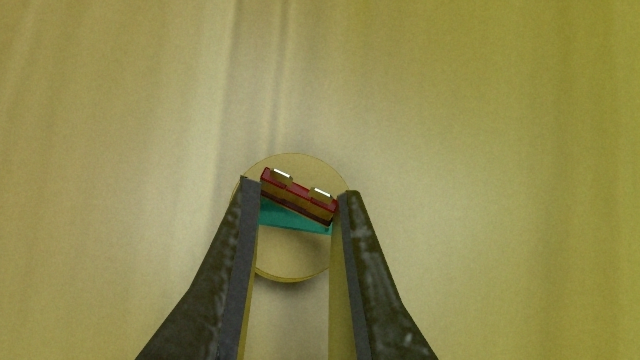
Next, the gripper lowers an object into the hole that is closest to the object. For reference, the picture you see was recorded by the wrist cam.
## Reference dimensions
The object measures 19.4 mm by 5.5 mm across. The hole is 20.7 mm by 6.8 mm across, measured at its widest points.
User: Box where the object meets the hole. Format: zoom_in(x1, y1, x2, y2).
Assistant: zoom_in(220, 100, 380, 260)
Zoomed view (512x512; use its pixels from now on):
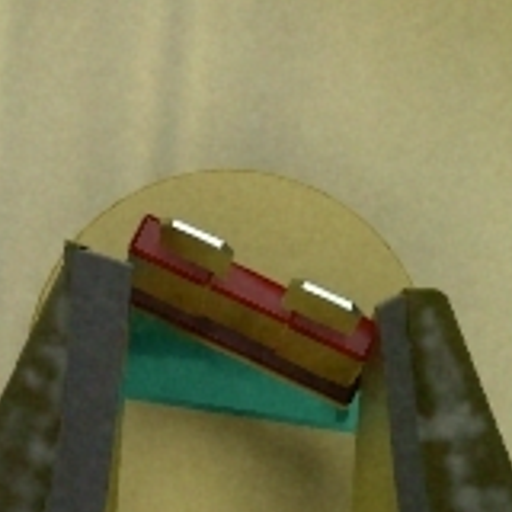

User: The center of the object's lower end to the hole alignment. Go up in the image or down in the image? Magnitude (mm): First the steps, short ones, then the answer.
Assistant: Lower end at (243, 322), hole at (232, 366)
Gap along the axis ≈ 22.5 mm
Pushed straight in, it lands at (226, 366)
Its miss has a component of 0.2 px up in the image
Scale that way ≈ 11.72 px/mm
Offset = 0.2 / 11.72 = 0.0 mm
Final answer: 0.0 mm

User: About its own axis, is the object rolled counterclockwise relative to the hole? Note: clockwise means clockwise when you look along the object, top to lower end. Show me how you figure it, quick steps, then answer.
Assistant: Across its lower end, its midline runs from (125, 266) to (362, 379)
Matched to the hole, that would run from (113, 302) to (372, 342)
So it's rolled about 17° clockwise
Final answer: no

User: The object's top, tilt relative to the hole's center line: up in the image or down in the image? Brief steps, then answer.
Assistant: Lower end at (243, 322)
10 mm back along its center line: (253, 294)
If it were straight, that would be at (253, 299)
The difference has a component of 4.3 px up in the image
At about 14.24 px/mm, that's 4.3 / 14.24 = 0.3 mm
Its top leans asin(0.3 / 10) = 2° that way, so its lower end points down in the image
Final answer: up

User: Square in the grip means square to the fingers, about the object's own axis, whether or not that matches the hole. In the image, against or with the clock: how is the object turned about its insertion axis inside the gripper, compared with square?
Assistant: with the clock

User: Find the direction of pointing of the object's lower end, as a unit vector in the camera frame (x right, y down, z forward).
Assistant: [-0.10, 0.23, 0.97]
